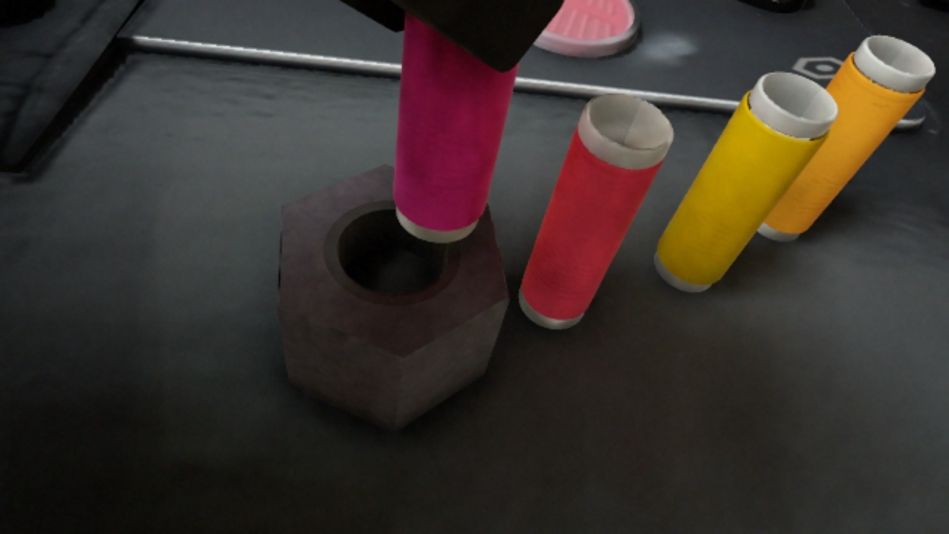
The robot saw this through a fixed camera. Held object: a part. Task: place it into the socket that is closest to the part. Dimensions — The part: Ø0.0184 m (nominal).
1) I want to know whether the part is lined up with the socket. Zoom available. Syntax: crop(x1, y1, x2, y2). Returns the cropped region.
crop(230, 0, 580, 350)
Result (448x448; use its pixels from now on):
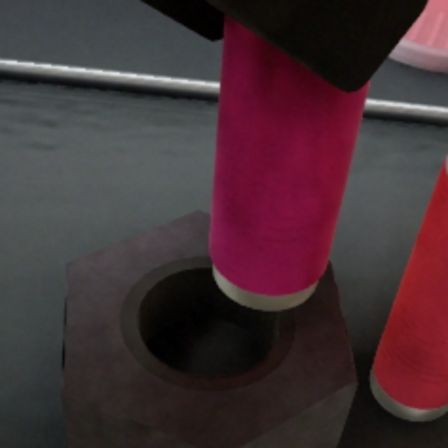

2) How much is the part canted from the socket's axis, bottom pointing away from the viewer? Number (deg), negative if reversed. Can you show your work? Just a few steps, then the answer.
If it were straight, the part would be seen about 43° from end-on
It's seen about 43° from end-on
Its upper end leans 43 - 43 = 0°
=> 0

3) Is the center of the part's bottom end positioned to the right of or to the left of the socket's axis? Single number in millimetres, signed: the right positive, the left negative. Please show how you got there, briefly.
Bottom at (265, 272), socket at (209, 319)
Gap along the axis ≈ 0.9 mm
Pushed straight in, it lands at (265, 276)
Its miss has a component of 49.9 px to the right
Scale that way ≈ 6.44 px/mm
Offset = 49.9 / 6.44 = 7.7 mm
=> 7.7

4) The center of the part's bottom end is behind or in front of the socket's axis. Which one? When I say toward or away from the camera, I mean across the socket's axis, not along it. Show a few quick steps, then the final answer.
Bottom at (265, 272), socket at (209, 319)
Gap along the axis ≈ 0.9 mm
Pushed straight in, it lands at (265, 276)
Its miss has a component of 50.0 px away from the viewer
Scale that way ≈ 4.81 px/mm
Offset = 50.0 / 4.81 = 10.4 mm
=> behind

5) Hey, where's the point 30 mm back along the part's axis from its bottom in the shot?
(289, 116)

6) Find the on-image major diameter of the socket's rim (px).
142 px

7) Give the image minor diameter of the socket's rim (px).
108 px

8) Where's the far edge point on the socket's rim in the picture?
(217, 268)

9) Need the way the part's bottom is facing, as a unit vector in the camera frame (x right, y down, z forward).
[-0.15, 0.61, 0.77]

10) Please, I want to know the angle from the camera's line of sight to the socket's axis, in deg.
40°

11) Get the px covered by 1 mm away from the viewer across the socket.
5.1

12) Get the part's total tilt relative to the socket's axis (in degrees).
0°
